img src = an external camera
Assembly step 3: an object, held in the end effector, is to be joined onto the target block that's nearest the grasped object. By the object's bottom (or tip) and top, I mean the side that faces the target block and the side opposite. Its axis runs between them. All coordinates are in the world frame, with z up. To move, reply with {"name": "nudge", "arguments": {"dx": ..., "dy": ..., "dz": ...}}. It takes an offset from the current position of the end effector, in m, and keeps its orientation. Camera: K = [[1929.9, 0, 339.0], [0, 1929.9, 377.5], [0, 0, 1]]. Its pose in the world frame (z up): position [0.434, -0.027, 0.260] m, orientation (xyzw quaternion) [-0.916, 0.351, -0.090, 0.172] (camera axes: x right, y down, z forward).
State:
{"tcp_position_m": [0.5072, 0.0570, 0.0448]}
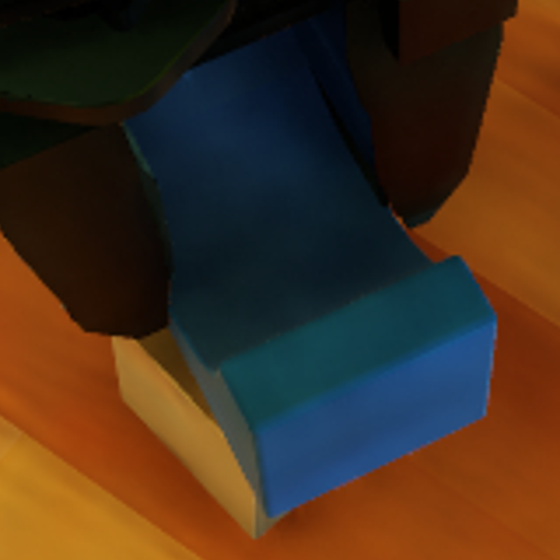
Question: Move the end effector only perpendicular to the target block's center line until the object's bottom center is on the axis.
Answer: {"name": "nudge", "arguments": {"dx": -0.0025, "dy": -0.0014, "dz": 0.0000}}
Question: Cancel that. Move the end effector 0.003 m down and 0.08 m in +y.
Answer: {"name": "nudge", "arguments": {"dx": 0.0000, "dy": 0.0800, "dz": -0.0030}}
